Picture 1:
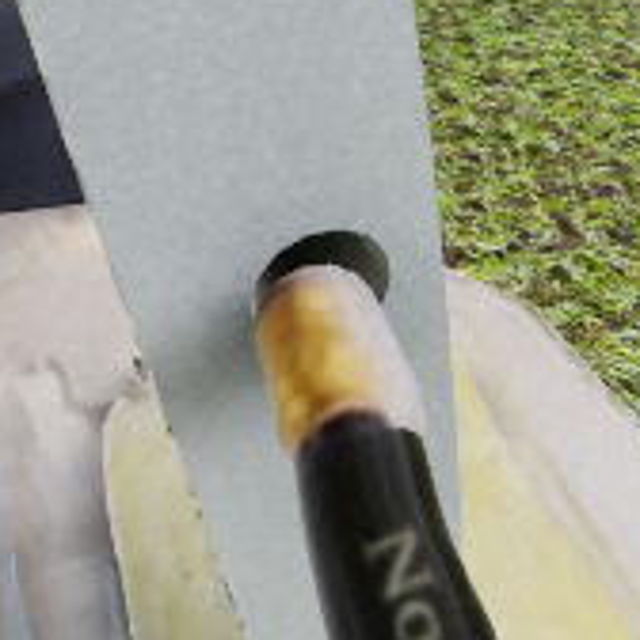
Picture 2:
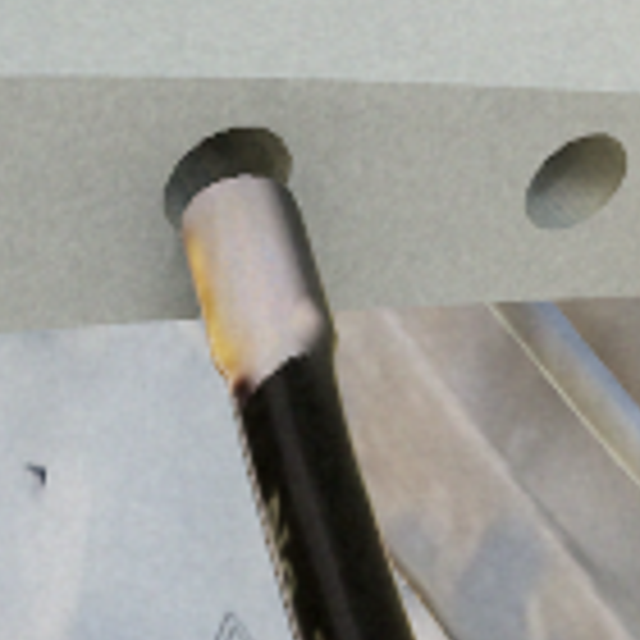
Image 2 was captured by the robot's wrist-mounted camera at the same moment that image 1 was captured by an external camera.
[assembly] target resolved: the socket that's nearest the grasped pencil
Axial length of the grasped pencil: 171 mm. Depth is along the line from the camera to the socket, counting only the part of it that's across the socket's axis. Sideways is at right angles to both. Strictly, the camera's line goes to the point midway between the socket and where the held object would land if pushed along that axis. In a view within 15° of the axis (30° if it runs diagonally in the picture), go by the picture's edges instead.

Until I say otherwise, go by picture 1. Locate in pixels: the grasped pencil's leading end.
(313, 319)
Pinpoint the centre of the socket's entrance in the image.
(322, 293)
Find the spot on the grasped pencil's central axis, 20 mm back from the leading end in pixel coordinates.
(366, 444)
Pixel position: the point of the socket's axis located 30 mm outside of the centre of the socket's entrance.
(463, 521)
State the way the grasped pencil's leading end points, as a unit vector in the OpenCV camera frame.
[-0.08, -0.42, 0.91]
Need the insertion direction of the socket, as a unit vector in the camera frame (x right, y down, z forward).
[-0.24, -0.53, 0.82]
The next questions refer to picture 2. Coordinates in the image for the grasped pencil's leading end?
(237, 213)
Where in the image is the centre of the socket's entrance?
(227, 184)
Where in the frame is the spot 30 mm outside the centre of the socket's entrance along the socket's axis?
(366, 383)
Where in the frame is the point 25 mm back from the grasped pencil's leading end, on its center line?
(298, 402)
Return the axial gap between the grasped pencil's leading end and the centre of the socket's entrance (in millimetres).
2.4
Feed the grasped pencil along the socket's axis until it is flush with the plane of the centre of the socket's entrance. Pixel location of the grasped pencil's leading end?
(227, 199)
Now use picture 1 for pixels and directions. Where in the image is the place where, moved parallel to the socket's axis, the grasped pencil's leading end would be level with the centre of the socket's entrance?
(304, 304)
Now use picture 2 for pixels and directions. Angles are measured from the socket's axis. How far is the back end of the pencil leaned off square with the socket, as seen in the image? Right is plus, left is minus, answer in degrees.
-12°
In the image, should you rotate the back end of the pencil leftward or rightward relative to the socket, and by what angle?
Rightward, 12°
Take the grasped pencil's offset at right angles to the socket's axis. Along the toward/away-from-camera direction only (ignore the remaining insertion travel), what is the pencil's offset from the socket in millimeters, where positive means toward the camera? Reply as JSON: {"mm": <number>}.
{"mm": -1.8}
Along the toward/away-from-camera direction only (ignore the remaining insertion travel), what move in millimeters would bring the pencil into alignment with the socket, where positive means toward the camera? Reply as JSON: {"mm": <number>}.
{"mm": 1.8}
